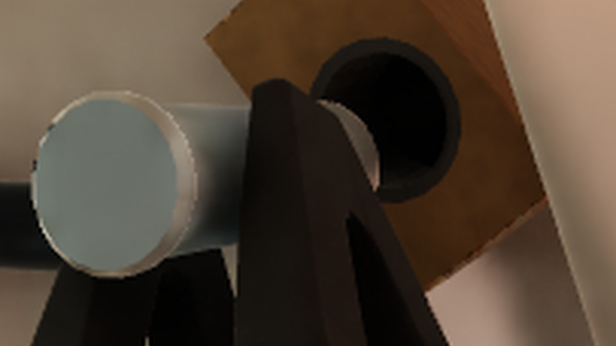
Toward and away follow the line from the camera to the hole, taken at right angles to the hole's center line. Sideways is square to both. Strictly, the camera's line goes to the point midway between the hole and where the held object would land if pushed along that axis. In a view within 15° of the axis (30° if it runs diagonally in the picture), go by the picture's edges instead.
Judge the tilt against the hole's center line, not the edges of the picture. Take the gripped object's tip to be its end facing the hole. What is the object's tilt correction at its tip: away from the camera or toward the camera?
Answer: The tip needs 5° toward the camera.

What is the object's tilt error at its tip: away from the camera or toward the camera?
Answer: The tip is off by 5° away from the camera.

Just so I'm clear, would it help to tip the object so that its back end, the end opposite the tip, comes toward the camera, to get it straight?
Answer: No

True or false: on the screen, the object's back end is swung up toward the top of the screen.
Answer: True

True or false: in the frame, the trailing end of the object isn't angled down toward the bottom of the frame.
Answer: True

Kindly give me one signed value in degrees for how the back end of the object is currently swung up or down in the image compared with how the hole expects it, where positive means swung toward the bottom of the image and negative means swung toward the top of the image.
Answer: -6°

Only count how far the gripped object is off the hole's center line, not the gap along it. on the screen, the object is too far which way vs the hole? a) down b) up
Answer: a

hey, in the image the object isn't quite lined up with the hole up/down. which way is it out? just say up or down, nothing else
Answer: down

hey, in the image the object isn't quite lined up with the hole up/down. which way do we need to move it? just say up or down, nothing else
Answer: up
